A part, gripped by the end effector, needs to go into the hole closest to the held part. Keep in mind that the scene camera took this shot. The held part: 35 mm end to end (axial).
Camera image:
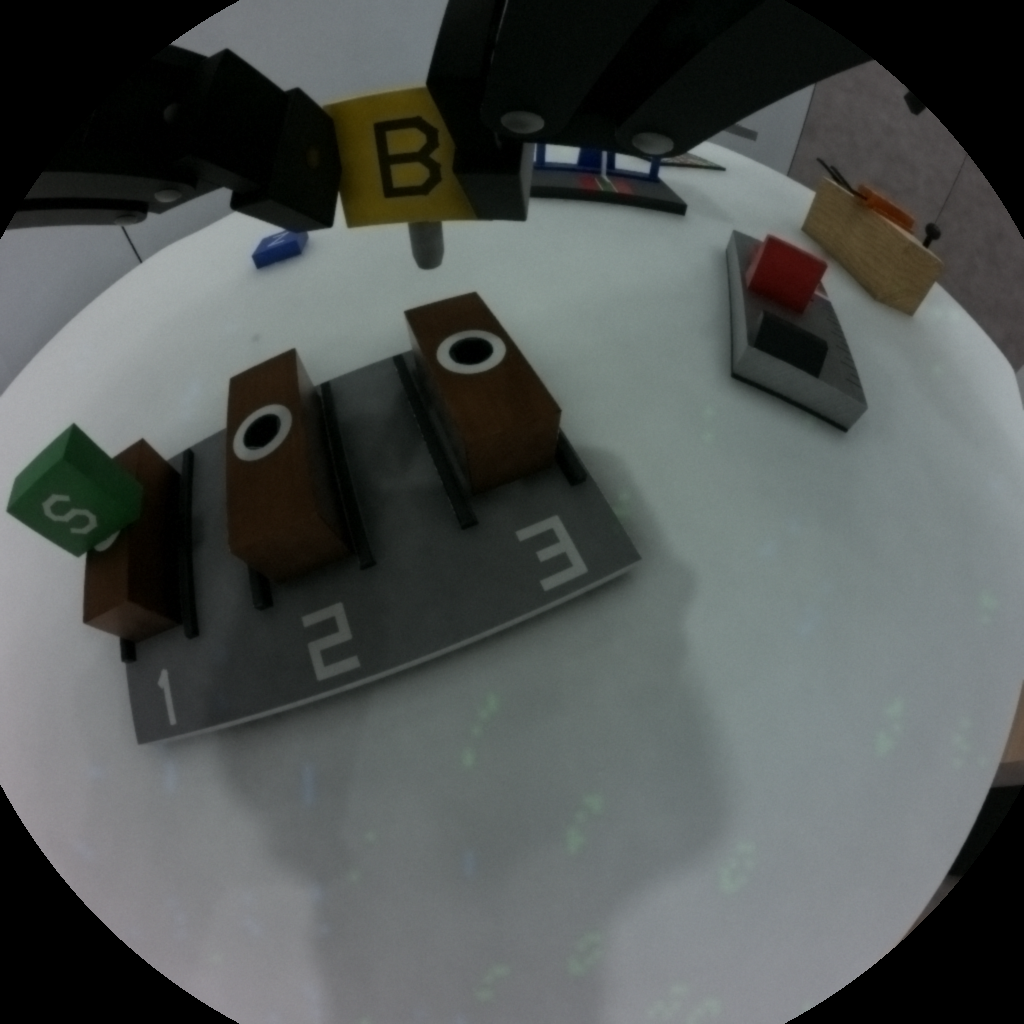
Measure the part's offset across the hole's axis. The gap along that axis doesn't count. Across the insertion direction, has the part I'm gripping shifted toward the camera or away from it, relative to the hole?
It has shifted away from the camera.

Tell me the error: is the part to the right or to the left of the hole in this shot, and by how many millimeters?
To the left, 6.0 millimeters

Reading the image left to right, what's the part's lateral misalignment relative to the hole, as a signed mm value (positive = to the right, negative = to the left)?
-6.0 mm
